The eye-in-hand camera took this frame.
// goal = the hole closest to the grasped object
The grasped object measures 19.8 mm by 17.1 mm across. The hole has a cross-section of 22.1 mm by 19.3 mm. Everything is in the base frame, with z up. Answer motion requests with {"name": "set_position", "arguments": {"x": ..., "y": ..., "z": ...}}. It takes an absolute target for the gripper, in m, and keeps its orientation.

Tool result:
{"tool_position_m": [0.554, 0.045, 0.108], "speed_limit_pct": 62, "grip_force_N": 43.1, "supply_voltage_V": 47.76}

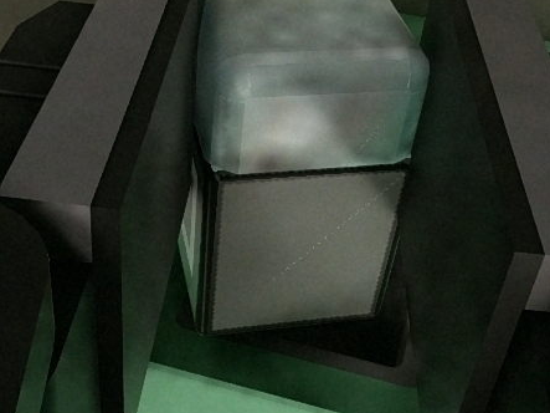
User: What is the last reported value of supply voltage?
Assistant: 47.76 V

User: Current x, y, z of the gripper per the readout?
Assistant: [0.554, 0.045, 0.108]
